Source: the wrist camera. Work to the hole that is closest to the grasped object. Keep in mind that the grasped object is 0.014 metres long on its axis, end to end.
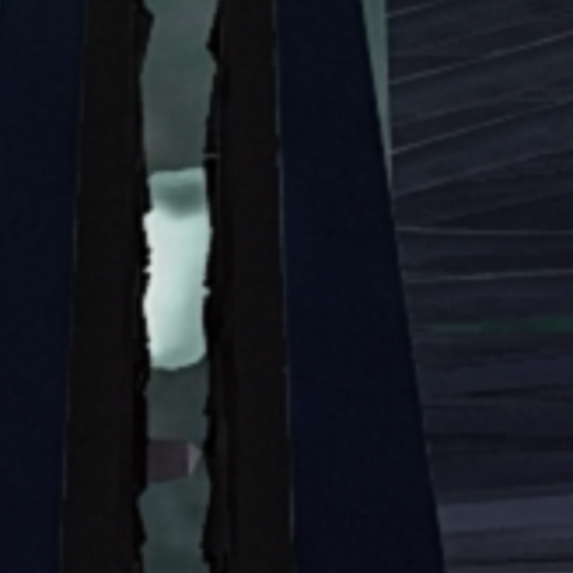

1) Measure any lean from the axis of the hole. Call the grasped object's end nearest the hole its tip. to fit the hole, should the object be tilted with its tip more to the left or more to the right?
right
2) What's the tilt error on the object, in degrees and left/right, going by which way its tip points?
4° left
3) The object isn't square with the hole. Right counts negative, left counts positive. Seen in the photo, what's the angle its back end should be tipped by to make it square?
4°
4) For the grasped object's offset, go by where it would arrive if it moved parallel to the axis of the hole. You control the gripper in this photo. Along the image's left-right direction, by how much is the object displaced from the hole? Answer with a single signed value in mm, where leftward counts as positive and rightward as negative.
-1 mm
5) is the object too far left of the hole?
no
